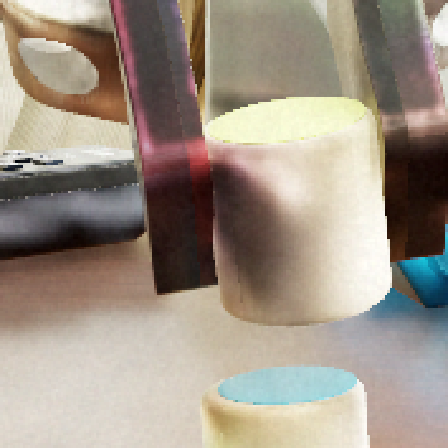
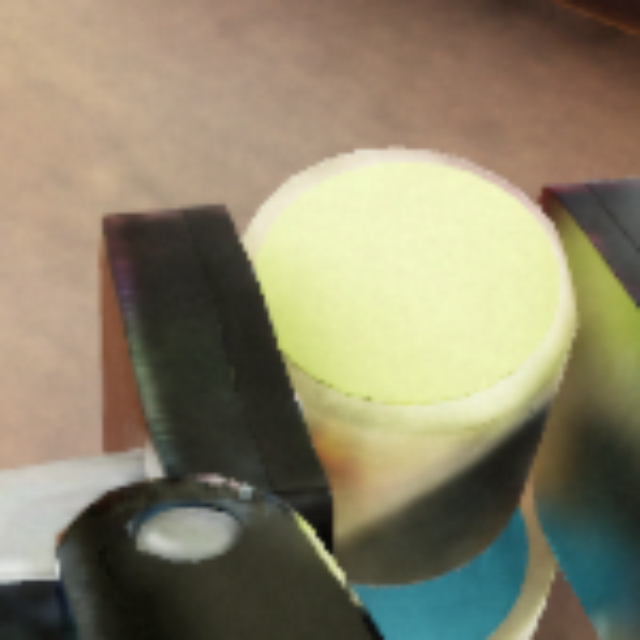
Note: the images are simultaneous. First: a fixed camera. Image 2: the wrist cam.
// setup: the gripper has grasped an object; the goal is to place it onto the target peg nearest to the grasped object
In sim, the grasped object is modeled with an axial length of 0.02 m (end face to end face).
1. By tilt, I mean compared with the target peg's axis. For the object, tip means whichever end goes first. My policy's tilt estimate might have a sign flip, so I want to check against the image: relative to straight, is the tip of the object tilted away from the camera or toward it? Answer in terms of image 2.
The tip is tilted toward the camera.
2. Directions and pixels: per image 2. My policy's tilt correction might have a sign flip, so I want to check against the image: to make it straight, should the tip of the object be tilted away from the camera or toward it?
The tip should be tilted away from the camera.
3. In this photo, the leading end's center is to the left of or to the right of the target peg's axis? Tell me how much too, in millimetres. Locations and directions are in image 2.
3.6 mm left
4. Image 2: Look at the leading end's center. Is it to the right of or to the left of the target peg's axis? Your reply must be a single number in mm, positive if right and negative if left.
-3.6
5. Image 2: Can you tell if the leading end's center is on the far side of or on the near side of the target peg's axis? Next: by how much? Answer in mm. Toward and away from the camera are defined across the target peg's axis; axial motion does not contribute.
0.2 mm to the far side
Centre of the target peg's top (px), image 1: (281, 385)
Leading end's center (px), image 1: (306, 297)
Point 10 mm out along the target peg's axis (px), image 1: (274, 295)
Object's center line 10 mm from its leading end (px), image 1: (296, 207)
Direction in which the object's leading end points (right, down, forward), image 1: [0.11, 0.88, 0.46]
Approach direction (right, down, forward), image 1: [0.07, 0.95, 0.32]
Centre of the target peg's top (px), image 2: (411, 528)
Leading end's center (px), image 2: (367, 455)
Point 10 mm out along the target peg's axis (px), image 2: (426, 471)
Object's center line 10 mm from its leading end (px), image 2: (387, 367)
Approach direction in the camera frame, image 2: [0.11, 0.41, 0.91]
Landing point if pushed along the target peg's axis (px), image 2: (354, 511)
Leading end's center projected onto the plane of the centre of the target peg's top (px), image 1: (312, 385)
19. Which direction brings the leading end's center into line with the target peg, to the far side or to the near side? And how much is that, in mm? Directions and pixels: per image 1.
1.1 mm to the far side
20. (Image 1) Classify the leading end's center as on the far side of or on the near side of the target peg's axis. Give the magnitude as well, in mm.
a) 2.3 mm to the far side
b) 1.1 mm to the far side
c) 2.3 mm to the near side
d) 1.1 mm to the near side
d
